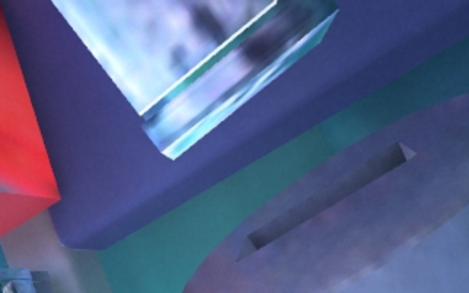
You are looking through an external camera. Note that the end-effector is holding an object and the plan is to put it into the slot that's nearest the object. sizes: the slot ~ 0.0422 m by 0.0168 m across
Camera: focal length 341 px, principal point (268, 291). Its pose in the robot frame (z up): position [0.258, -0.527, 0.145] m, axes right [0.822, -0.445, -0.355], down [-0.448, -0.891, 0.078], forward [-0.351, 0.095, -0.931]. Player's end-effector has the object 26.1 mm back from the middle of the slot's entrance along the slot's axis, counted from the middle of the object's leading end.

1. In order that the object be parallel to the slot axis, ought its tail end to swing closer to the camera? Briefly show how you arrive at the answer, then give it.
If it were straight, the object would be seen about 94° from end-on
It's seen about 100° from end-on
Its tail end leans 100 - 94 = 6° farther from the camera, so its leading end points closer to the camera
Answer: Yes

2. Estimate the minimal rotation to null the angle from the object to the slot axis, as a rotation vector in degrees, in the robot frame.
[5, 1, -2]

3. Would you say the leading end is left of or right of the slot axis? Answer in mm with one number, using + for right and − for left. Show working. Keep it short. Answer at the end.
Leading end at (246, 92), slot at (315, 202)
Gap along the axis ≈ 26.1 mm
Pushed straight in, it lands at (314, 204)
Its miss has a component of 1.7 px left
Scale that way ≈ 4.61 px/mm
Offset = 1.7 / 4.61 = 0.4 mm
Answer: -0.4

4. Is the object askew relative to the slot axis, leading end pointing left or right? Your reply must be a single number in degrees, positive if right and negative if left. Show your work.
Leading end at (246, 92)
10 mm back along its center line: (213, 43)
If it were straight, that would be at (214, 40)
The difference has a component of 2.1 px left
At about 5.64 px/mm, that's 2.1 / 5.64 = 0.4 mm
Its tail end leans asin(0.4 / 10) = 2° that way, so its leading end points right
Answer: +2

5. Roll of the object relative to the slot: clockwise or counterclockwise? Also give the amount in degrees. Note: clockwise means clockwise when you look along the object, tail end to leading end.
Counterclockwise, 18°

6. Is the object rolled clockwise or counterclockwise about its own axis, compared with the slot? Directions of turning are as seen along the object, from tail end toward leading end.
Counterclockwise

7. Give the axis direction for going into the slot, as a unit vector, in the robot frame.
[0.00, -0.87, -0.49]

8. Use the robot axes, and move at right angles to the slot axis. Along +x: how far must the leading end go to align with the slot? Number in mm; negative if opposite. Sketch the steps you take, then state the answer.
Move right ≈ 0.4 mm, along [0.99, 0.06, -0.11]
Move farther from the camera ≈ 0.6 mm, along [-0.12, 0.49, -0.87]
x: 0.4 × 0.99 + 0.6 × -0.12 = 0.3 mm
Answer: +0.3

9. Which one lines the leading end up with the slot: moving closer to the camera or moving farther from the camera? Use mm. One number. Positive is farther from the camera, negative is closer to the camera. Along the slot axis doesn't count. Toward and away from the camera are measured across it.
+0.6
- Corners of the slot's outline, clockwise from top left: (246, 235), (398, 141), (418, 154), (235, 263)
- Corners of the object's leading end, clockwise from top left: (160, 152), (340, 5), (320, 42), (173, 160)
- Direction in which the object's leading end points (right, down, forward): [0.59, 0.76, 0.27]
